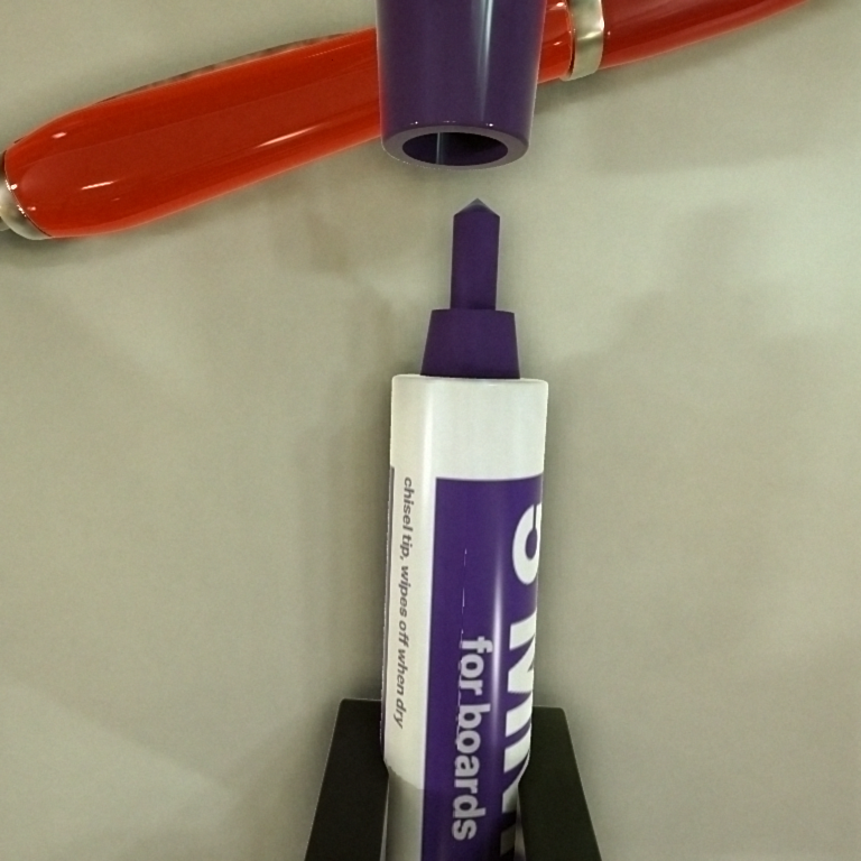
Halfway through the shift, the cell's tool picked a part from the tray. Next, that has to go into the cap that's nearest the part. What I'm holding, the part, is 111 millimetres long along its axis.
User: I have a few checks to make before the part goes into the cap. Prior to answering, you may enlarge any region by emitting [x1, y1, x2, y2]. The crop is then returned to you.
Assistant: [250, 20, 740, 510]
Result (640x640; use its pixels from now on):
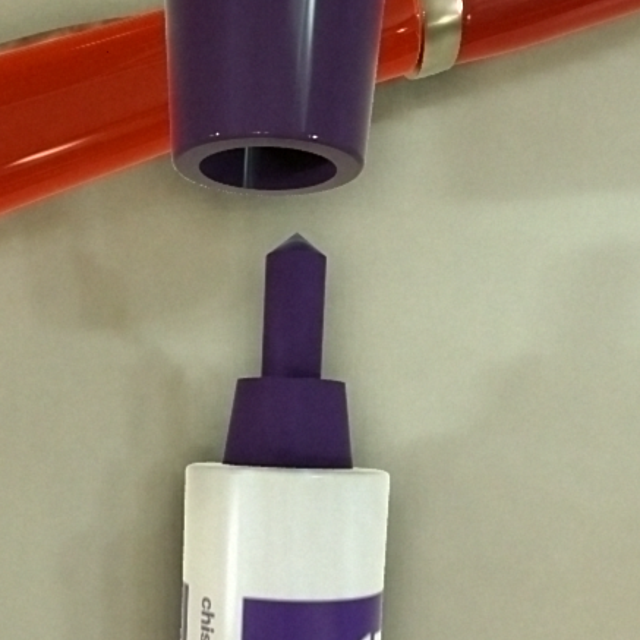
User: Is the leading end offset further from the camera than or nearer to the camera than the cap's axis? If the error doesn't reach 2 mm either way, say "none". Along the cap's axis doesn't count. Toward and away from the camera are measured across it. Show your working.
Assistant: Leading end at (297, 232), cap at (267, 170)
Gap along the axis ≈ 4.9 mm
Pushed straight in, it lands at (299, 169)
Its miss has a component of 1.6 px nearer to the camera
Scale that way ≈ 3.91 px/mm
Offset = 1.6 / 3.91 = 0.4 mm
So: none
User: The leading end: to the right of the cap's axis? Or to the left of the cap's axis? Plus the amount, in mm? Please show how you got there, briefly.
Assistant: Leading end at (297, 232), cap at (267, 170)
Gap along the axis ≈ 4.9 mm
Pushed straight in, it lands at (299, 169)
Its miss has a component of 32.0 px to the right
Scale that way ≈ 12.37 px/mm
Offset = 32.0 / 12.37 = 2.6 mm
So: right, 2.6 mm
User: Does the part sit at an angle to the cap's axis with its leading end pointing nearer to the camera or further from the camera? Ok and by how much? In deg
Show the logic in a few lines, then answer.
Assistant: Leading end at (297, 232)
30 mm back along its center line: (281, 596)
If it were straight, that would be at (281, 595)
The difference has a component of 0.3 px nearer to the camera
At about 2.13 px/mm, that's 0.3 / 2.13 = 0.1 mm
Its rear end leans asin(0.1 / 30) = 0° that way
So: 0°
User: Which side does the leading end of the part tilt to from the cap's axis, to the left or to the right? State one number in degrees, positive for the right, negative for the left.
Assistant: 0
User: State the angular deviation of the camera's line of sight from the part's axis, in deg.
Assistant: 76°
